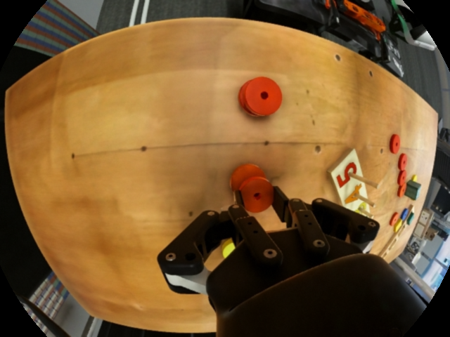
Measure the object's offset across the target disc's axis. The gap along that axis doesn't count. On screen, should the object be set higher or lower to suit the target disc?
higher
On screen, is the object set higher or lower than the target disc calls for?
lower
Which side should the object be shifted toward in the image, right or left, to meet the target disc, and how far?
Left, 6.0 mm
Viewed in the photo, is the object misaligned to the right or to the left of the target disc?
Right
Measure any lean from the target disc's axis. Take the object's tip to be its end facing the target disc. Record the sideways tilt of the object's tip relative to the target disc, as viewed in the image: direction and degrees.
Right, 6°
